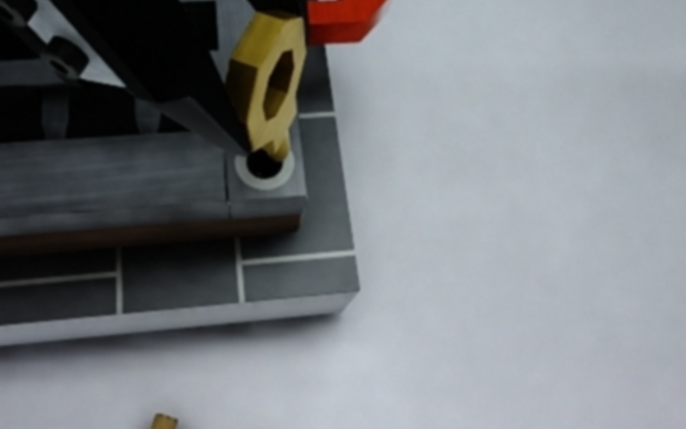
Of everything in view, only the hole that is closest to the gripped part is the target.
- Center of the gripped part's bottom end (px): (279,155)
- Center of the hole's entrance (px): (264,162)
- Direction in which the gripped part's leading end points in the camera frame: [0.06, 0.36, 0.93]
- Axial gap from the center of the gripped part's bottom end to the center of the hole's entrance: 1.6 mm
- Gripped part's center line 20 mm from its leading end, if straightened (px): (282,117)
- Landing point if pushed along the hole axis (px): (279,158)
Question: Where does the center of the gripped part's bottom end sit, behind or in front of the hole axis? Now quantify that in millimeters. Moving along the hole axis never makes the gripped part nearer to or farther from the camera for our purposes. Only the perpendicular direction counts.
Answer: 1.3 mm behind
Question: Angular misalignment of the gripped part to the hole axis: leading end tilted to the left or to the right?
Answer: Right
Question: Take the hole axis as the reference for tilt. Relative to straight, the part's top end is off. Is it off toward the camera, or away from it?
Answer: away
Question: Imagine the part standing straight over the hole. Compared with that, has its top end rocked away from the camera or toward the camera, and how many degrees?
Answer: Away from the camera, 2.4 degrees.
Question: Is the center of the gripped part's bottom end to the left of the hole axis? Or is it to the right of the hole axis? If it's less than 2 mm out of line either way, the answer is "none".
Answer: Right
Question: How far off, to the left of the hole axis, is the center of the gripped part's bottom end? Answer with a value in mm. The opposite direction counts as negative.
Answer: -3.7
